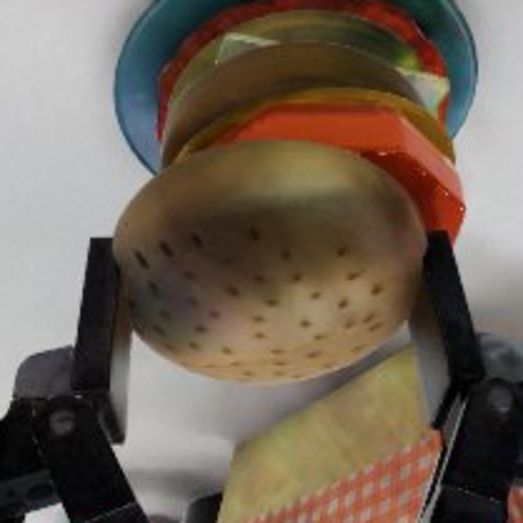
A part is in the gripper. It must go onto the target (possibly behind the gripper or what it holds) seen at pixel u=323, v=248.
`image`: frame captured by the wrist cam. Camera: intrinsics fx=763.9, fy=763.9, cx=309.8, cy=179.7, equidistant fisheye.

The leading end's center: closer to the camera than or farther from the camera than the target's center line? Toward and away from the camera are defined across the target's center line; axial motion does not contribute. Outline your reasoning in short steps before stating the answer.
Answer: Leading end at (267, 254), target at (323, 248)
Gap along the axis ≈ 3.0 mm
Pushed straight on, it lands at (266, 243)
Its miss has a component of 9.7 px closer to the camera
Scale that way ≈ 2.7 px/mm
Offset = 9.7 / 2.7 = 3.6 mm
=> Closer
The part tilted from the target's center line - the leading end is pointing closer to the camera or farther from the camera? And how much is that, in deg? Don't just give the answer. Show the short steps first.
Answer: If it were straight, the part would be seen about 53° from end-on
It's seen about 49° from end-on
Its back end leans 53 - 49 = 4° closer to the camera, so its leading end points farther from the camera
=> Farther, 4 deg
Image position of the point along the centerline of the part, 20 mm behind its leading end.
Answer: (272, 329)
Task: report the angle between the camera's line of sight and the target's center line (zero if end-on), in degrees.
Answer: 53 deg
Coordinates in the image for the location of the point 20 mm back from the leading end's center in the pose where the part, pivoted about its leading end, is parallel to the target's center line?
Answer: (272, 333)
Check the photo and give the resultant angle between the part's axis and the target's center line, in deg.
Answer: 4 deg
